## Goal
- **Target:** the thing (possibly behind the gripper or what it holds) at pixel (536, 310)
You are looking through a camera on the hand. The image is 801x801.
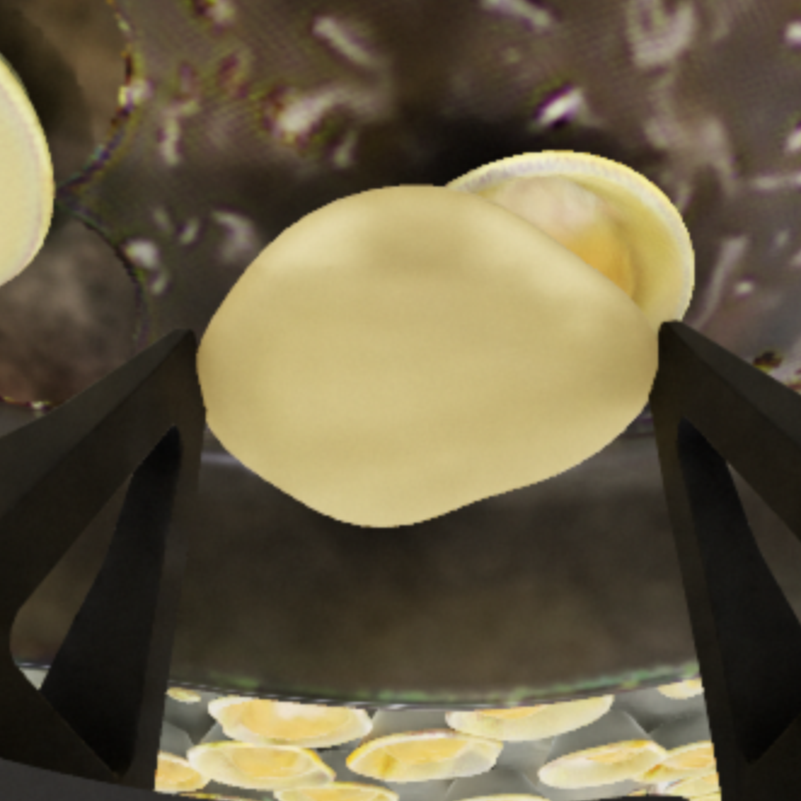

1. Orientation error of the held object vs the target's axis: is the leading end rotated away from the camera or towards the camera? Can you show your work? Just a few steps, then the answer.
Leading end at (429, 361)
10 mm back along its center line: (430, 417)
If it were straight, that would be at (434, 409)
The difference has a component of 8.4 px away from the camera
At about 4.94 px/mm, that's 8.4 / 4.94 = 1.7 mm
Its back end leans asin(1.7 / 10) = 10° that way, so its leading end points towards the camera
Final answer: towards

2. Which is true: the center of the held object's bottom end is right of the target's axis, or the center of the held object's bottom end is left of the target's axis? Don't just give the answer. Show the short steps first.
Leading end at (429, 361), target at (536, 310)
Gap along the axis ≈ 10.4 mm
Pushed straight on, it lands at (425, 318)
Its miss has a component of 111.5 px left
Scale that way ≈ 6.3 px/mm
Offset = 111.5 / 6.3 = 17.7 mm
Final answer: left

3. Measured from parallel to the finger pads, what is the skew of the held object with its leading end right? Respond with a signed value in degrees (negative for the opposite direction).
0
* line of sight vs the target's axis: 40 degrees
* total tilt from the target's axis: 11 degrees
